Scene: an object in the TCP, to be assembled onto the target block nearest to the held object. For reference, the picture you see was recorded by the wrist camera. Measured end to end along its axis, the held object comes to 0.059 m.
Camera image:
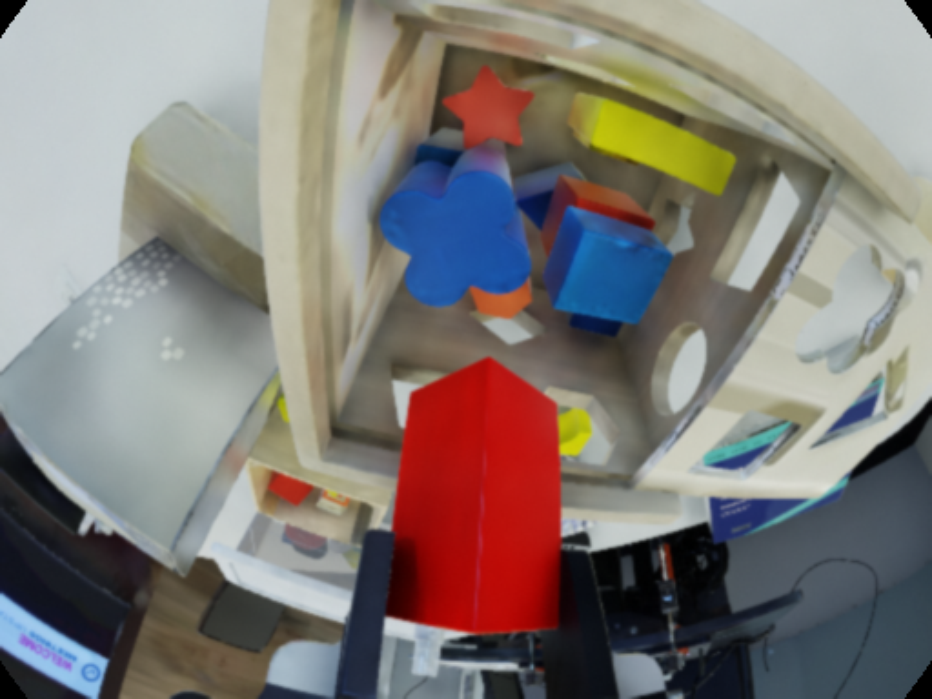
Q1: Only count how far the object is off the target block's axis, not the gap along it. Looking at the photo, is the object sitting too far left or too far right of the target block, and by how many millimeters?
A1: Too far left, 4 mm
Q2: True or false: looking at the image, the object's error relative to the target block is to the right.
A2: False
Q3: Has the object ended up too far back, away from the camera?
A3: No
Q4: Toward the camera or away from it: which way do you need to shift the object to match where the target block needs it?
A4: Away
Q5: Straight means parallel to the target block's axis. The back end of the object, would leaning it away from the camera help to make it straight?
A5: No
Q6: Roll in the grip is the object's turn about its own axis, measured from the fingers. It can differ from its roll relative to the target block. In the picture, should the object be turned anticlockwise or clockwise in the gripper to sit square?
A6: anticlockwise
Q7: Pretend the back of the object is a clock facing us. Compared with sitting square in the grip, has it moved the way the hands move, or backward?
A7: It has moved the way the hands move, 36°.
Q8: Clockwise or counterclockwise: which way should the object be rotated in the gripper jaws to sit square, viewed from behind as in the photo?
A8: Counterclockwise
